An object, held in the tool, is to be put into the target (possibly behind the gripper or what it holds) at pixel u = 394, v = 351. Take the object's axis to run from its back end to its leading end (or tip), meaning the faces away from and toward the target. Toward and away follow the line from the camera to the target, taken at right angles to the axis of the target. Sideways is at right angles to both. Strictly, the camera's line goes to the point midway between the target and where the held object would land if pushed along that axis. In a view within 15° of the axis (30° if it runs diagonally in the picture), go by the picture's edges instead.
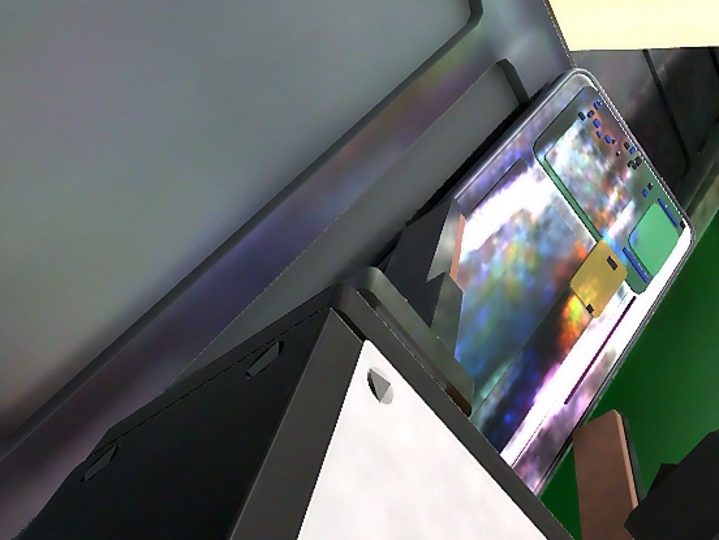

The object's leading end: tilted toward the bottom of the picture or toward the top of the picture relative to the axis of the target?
Down
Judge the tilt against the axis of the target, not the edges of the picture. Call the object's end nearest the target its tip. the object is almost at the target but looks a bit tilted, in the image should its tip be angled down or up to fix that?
its tip should be angled up.
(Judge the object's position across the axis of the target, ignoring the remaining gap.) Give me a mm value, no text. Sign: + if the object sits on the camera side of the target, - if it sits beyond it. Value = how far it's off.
-23
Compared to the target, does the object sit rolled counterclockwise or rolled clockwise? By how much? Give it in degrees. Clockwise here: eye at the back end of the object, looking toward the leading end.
0 deg
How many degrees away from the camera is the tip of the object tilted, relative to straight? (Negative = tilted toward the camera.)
13°
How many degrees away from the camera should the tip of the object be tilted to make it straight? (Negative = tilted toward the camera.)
-13°
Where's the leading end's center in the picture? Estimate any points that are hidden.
(492, 331)
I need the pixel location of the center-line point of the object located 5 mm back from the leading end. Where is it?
(502, 332)
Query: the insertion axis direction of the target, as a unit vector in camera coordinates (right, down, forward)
[-0.72, -0.04, 0.69]
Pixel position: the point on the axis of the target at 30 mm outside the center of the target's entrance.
(469, 377)
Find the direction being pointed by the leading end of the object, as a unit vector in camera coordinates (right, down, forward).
[-0.58, 0.14, 0.80]
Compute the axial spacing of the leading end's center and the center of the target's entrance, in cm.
1.3 cm
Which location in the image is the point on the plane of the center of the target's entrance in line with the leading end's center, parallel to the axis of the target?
(462, 323)
